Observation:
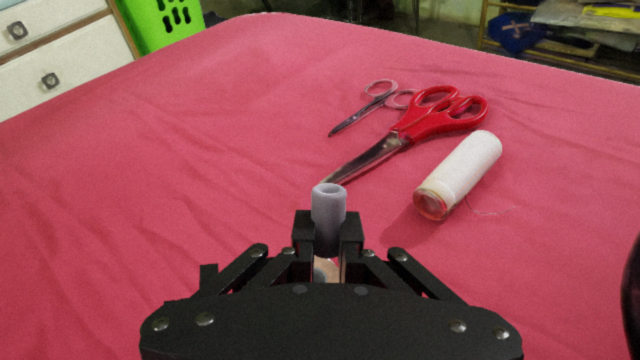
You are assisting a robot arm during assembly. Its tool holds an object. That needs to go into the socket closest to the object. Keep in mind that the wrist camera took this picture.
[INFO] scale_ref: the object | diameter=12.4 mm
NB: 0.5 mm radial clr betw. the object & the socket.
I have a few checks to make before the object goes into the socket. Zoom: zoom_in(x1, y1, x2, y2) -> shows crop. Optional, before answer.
zoom_in(220, 160, 390, 330)
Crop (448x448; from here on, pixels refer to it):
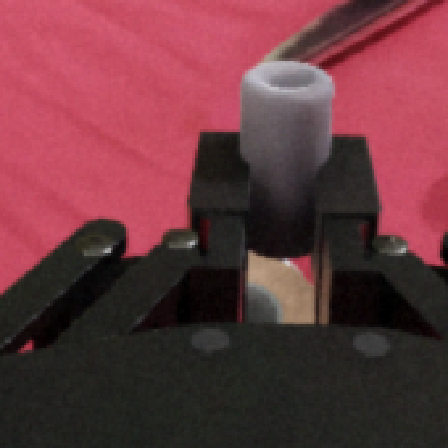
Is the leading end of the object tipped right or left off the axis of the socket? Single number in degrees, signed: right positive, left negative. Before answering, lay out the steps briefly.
Leading end at x=281, y=238
20 mm back along its center line: x=286, y=110
If it were straight, that would be at x=261, y=136
The difference has a component of 31.0 px right
At about 7.54 px/mm, that's 31.0 / 7.54 = 4.1 mm
Its rear end leans asin(4.1 / 20) = 12° that way, so its leading end points left
So: -12
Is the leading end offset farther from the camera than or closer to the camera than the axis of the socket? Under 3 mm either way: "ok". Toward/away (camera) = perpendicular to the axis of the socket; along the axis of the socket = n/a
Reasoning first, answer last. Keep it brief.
Leading end at x=281, y=238, socket at x=233, y=320
Gap along the axis ≈ 18.0 mm
Pushed straight in, it lands at x=296, y=317
Its miss has a component of 11.3 px closer to the camera
Scale that way ≈ 5.31 px/mm
Offset = 11.3 / 5.31 = 2.1 mm
So: ok
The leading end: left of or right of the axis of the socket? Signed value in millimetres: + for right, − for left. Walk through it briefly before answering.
Leading end at x=281, y=238, socket at x=233, y=320
Gap along the axis ≈ 18.0 mm
Pushed straight in, it lands at x=296, y=317
Its miss has a component of 61.8 px right
Scale that way ≈ 6.61 px/mm
Offset = 61.8 / 6.61 = 9.3 mm
So: 9.3
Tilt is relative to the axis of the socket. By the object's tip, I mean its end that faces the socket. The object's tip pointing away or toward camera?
toward
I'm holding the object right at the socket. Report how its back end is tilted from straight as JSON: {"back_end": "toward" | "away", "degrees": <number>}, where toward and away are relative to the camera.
{"back_end": "away", "degrees": 16}
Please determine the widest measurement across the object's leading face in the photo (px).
86 px
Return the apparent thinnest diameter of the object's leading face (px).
46 px
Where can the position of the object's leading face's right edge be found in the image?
x=324, y=236
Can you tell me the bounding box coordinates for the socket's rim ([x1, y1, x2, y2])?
[190, 285, 276, 357]
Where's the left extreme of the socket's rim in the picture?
x=190, y=330
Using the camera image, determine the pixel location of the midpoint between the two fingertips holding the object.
x=282, y=186
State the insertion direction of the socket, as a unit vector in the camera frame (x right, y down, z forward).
[0.14, 0.76, 0.63]
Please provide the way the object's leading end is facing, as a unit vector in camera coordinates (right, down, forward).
[-0.03, 0.92, 0.38]
